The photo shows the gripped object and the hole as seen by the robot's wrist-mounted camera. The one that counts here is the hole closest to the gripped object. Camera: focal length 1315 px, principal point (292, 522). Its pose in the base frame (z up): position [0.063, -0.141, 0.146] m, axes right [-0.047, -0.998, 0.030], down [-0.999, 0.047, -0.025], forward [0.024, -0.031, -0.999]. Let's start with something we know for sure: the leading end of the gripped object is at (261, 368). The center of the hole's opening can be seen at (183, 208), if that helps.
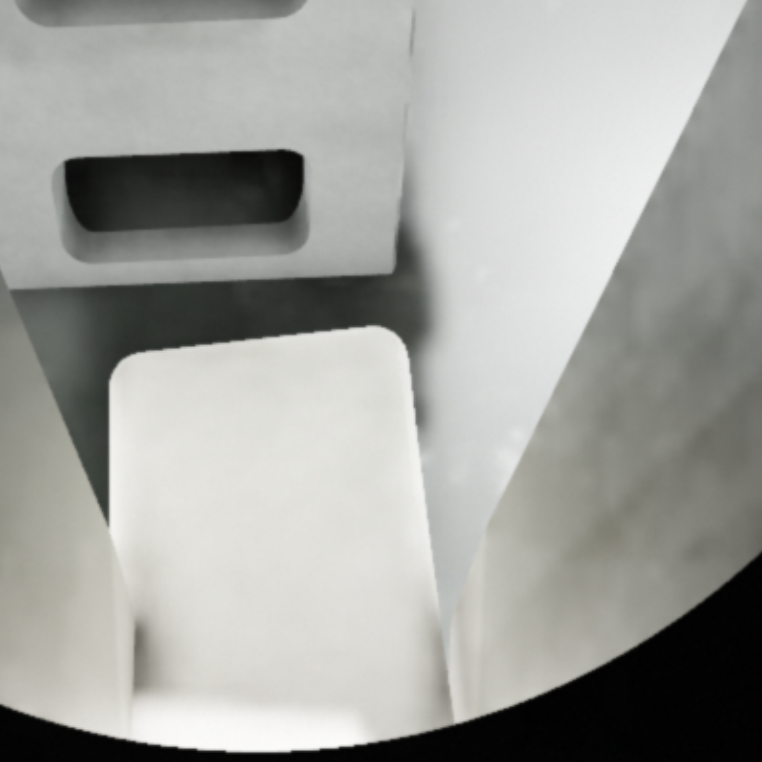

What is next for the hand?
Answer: Tilt the gripped object's back end 8° to the near side, pivoting on its leading end. Roll it 7° clockwise, as seen from its back end. Shift the gripped object 6.9 mm left and 6.2 mm to the far side. Then slide it straight in.
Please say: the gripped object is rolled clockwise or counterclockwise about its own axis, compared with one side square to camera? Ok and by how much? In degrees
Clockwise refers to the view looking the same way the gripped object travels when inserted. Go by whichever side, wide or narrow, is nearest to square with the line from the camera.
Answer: 5° counterclockwise
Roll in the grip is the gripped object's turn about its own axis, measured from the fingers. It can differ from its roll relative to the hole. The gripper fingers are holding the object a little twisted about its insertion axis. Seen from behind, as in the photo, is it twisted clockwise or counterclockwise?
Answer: Counterclockwise
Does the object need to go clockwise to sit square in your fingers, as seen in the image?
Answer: Yes
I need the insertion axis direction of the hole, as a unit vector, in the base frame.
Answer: [0.83, 0.00, -0.56]
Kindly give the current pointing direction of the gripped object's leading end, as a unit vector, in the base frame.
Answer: [0.90, 0.01, -0.44]
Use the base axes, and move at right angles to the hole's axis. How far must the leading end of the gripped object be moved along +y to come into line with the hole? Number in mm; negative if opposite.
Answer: 7.0
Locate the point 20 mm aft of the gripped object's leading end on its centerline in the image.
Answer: (275, 572)
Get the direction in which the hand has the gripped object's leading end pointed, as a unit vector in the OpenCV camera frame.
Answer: [-0.07, -0.89, 0.46]
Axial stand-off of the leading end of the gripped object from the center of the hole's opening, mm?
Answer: 28.1 mm
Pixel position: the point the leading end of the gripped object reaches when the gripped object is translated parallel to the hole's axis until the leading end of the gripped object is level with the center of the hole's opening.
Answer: (249, 160)
